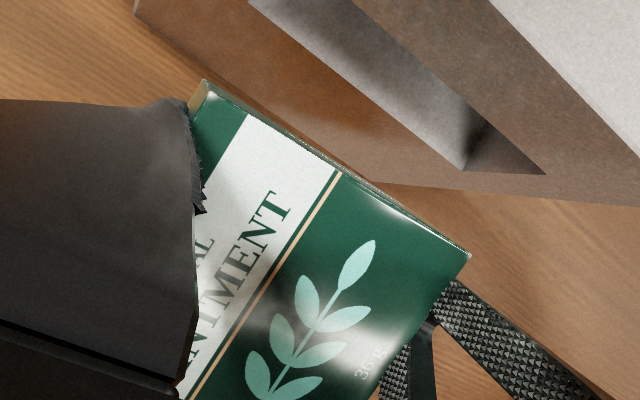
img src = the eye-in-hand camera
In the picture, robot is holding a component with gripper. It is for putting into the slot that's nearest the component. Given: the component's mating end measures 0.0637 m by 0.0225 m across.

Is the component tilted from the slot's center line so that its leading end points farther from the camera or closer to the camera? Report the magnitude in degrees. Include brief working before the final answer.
If it were straight, the component would be seen about 77° from end-on
It's seen about 92° from end-on
Its back end leans 92 - 77 = 15° farther from the camera, so its leading end points closer to the camera
So: Closer, 15°

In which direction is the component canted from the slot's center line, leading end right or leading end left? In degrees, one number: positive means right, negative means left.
4

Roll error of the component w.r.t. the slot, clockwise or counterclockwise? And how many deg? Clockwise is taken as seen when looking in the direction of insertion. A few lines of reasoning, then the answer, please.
Across its leading end, its midline runs from (206, 81) to (449, 231)
Matched to the slot, that would run from (206, 81) to (449, 231)
So it's rolled about 0°
So: 0°

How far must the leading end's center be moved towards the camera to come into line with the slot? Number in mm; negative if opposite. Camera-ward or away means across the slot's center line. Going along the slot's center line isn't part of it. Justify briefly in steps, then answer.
Leading end at (343, 165), slot at (399, 89)
Gap along the axis ≈ 20.3 mm
Pushed straight in, it lands at (388, 83)
Its miss has a component of 0.4 px farther from the camera
Scale that way ≈ 1.96 px/mm
Offset = 0.4 / 1.96 = 0.2 mm
So: 0.2

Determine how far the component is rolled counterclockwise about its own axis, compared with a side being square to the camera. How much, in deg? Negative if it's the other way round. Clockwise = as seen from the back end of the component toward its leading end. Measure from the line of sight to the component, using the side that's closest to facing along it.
-24

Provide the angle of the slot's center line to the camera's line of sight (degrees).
66°

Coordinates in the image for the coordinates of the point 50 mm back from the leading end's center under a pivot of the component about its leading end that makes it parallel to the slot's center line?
(220, 389)

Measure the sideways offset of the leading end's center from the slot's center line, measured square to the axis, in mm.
2.7 mm
